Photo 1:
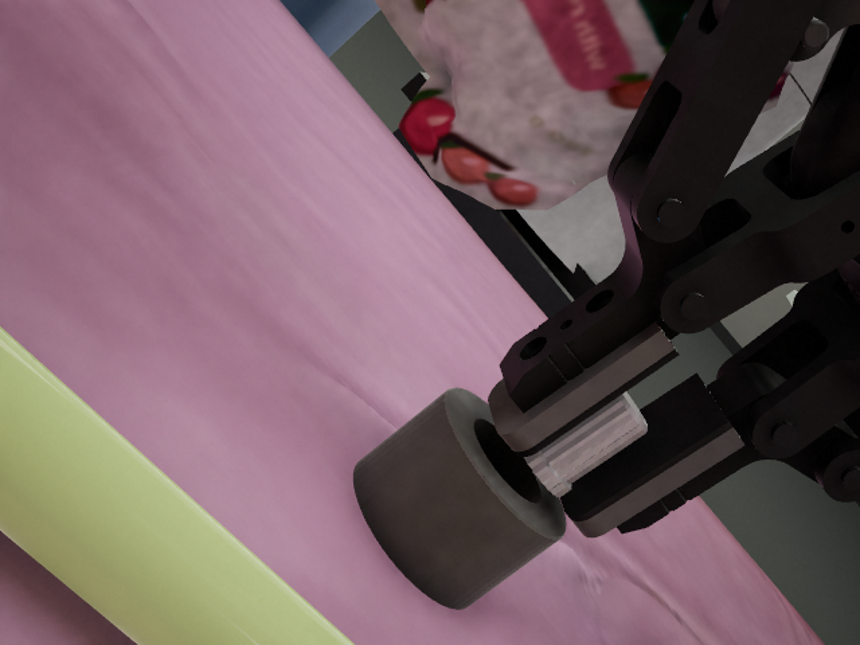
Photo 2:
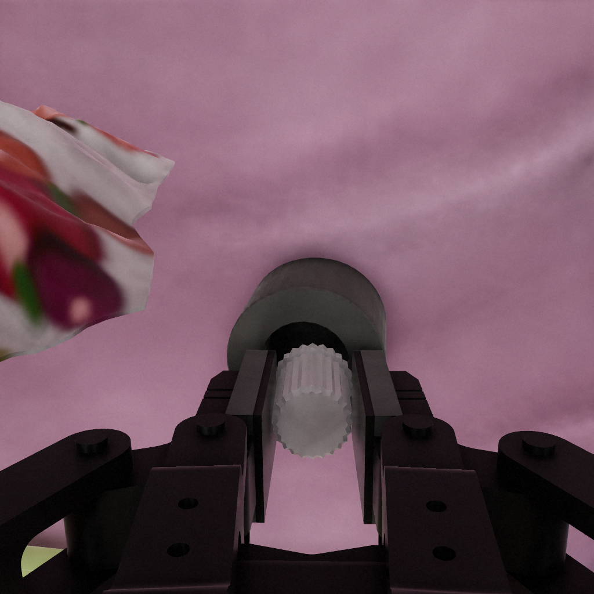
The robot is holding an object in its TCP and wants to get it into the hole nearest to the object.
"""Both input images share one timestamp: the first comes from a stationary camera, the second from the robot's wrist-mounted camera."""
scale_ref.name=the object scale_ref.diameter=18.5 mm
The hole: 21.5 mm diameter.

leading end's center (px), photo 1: [533, 459]
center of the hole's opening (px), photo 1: [507, 460]
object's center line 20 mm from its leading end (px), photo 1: [613, 405]
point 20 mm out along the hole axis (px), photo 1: [582, 403]
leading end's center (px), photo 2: [312, 380]
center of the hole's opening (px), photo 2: [304, 363]
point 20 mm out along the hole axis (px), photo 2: [293, 403]
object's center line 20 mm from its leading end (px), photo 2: [312, 417]
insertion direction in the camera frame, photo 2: [0.13, -0.33, 0.94]
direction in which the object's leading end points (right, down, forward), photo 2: [0.03, -0.26, 0.96]
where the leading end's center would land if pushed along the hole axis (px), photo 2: [315, 371]
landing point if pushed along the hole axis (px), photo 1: [516, 473]
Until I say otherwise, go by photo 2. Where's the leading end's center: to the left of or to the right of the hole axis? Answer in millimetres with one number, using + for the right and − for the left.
2.9
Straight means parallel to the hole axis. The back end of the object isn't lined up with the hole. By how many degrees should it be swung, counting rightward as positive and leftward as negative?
-4.6°
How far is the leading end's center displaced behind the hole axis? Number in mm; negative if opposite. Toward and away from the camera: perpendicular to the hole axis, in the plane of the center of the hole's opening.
1.4
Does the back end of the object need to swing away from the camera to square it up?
Yes
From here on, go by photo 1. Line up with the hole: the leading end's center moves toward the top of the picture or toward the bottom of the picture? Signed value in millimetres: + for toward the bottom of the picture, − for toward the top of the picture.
-3.2
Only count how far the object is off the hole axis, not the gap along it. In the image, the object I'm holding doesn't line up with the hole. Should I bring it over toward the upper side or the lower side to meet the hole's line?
upper
